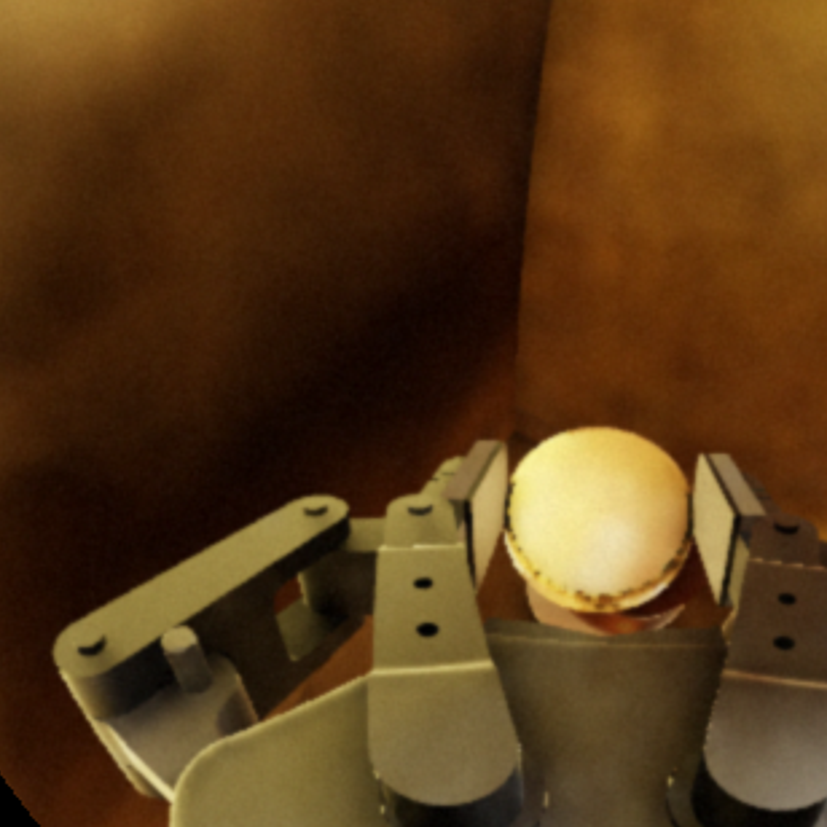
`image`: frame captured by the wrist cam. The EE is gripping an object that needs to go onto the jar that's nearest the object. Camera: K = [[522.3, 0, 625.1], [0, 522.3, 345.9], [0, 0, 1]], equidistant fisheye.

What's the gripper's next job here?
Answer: Tilt the object's rear end 14° right, pivoting on its leading end. Shift the object 1.79 cm right and 0.12 cm down in the image. Then push it straight on.
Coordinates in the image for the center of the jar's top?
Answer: (649, 541)
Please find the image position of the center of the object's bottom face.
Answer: (598, 521)
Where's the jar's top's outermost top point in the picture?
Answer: (647, 475)
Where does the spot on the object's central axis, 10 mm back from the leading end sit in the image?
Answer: (599, 508)
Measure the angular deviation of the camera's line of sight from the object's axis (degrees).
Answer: 21
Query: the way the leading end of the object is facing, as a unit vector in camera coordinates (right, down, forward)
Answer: [-0.08, 0.65, 0.76]
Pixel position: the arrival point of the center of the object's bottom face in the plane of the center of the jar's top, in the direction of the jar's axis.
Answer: (590, 531)
